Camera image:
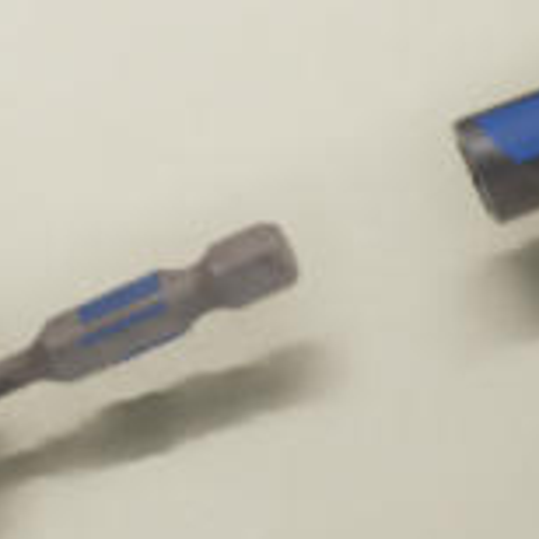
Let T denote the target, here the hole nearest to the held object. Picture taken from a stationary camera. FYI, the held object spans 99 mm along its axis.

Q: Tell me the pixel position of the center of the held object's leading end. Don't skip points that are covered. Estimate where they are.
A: [287, 249]

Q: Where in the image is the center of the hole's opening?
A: [473, 174]

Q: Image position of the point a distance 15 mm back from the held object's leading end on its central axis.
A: [152, 310]

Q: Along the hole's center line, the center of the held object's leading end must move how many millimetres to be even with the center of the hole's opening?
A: 19.1 mm

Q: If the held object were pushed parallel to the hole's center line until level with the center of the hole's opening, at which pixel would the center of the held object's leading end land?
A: [475, 180]

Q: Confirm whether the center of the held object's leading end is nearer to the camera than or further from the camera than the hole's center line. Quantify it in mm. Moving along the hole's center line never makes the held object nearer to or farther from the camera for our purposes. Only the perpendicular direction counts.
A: Hard to tell from this view: probably between 18.0 mm nearer and 4.0 mm further. I'd look again from closer, or from another side.

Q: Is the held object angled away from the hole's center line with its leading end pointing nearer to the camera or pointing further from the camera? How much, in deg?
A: 4° nearer

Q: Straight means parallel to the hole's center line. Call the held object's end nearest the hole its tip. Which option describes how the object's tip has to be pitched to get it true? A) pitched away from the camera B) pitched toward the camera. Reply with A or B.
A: A

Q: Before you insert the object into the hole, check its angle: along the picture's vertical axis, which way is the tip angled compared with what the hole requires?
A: Up

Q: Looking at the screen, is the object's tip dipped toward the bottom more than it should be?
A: No
